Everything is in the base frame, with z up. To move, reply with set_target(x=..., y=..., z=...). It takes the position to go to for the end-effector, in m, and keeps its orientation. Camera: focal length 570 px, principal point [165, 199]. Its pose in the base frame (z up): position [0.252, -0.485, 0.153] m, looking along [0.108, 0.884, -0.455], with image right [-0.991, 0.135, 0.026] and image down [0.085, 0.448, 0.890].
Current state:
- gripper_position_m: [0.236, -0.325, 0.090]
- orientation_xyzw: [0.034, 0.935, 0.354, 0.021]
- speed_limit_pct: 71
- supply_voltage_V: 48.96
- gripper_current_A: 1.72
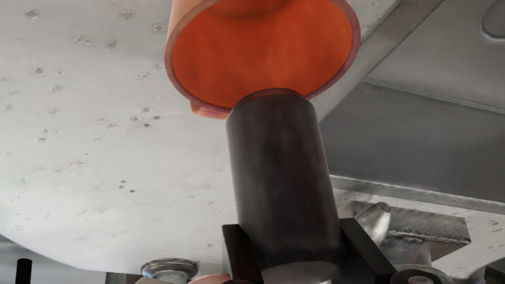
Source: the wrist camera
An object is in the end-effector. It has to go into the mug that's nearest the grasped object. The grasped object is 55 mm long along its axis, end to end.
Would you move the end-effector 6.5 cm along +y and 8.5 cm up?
set_target(x=0.236, y=-0.260, z=0.175)

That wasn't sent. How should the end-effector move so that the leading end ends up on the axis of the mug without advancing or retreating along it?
set_target(x=0.238, y=-0.342, z=0.090)
